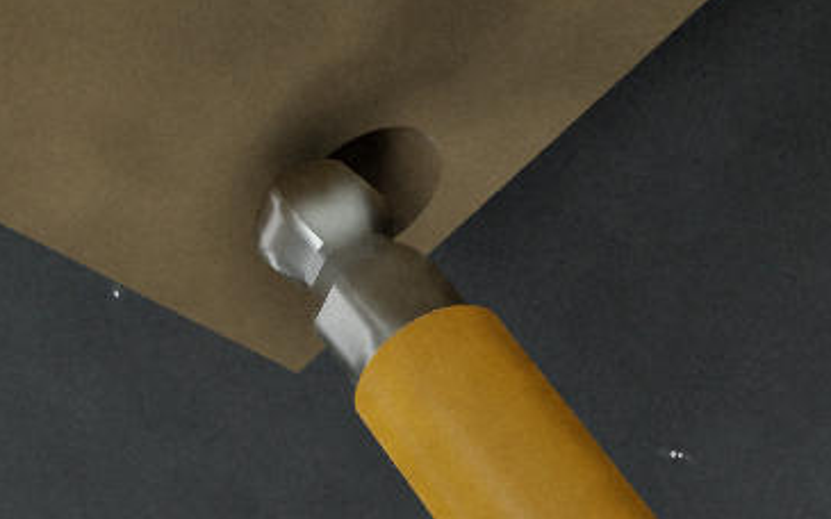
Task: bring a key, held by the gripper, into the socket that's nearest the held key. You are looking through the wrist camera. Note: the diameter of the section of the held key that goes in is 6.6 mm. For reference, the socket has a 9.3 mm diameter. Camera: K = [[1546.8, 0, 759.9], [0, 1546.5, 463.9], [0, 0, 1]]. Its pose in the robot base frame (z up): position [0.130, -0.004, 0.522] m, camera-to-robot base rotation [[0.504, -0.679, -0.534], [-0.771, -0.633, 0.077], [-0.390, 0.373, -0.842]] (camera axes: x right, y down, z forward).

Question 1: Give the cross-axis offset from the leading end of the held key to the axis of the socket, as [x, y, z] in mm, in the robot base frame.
[-2.1, -2.0, -6.1]

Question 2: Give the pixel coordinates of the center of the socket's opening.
(367, 195)

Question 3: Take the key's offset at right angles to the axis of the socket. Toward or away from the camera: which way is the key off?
Toward the camera

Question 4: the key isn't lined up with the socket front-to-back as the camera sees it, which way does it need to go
back, away from the camera

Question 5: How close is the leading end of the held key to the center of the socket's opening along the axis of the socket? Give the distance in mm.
2.2 mm

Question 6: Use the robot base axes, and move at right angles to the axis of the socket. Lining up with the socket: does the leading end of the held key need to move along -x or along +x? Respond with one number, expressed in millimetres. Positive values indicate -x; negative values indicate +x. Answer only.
2.1

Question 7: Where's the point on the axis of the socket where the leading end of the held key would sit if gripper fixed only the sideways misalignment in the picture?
(389, 223)

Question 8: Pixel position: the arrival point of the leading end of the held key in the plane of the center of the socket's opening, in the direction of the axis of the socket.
(276, 166)

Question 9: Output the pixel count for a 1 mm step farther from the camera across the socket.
11.5

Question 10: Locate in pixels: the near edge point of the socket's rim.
(333, 150)

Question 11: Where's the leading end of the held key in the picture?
(300, 196)

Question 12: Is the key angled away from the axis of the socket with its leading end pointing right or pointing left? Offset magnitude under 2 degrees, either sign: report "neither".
neither

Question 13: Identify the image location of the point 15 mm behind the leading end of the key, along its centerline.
(467, 416)
